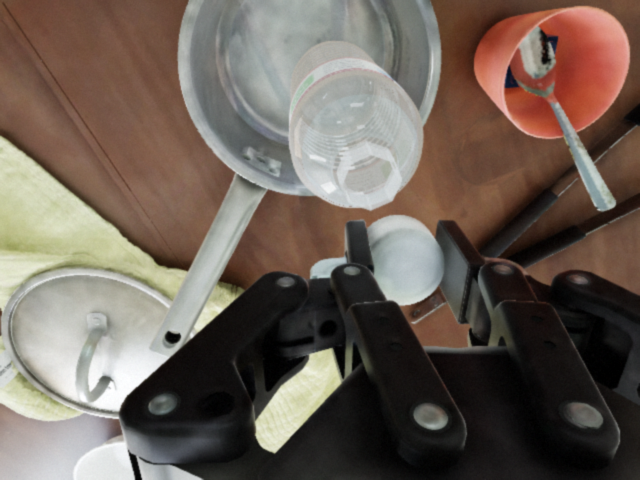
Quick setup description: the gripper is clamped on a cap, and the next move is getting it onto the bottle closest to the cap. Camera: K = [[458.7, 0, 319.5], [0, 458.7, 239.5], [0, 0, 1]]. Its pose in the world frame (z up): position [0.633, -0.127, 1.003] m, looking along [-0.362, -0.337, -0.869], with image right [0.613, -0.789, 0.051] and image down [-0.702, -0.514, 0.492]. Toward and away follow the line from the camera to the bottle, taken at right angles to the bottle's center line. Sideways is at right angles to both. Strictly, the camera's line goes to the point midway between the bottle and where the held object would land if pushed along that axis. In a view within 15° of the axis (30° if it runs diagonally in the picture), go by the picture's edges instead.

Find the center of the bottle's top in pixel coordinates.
(370,182)

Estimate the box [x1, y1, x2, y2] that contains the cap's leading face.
[356, 214, 434, 287]

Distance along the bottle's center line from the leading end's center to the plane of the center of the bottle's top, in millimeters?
17 mm

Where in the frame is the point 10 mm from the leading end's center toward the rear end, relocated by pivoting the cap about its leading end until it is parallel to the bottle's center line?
(401,266)

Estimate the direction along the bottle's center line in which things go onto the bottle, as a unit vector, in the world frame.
[0.00, 0.00, -1.00]

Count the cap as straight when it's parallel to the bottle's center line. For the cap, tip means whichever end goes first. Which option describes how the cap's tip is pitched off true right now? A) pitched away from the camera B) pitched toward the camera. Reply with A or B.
A

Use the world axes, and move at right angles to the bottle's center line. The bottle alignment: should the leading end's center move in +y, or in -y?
+y

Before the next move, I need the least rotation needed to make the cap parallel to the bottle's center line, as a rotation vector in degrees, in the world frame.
[8, -7, 0]

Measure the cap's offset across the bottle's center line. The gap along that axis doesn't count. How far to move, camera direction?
24 mm toward the camera.

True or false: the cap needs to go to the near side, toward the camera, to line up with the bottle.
True

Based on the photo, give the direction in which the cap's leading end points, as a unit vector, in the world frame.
[-0.12, -0.14, -0.98]

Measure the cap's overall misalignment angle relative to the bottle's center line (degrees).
11
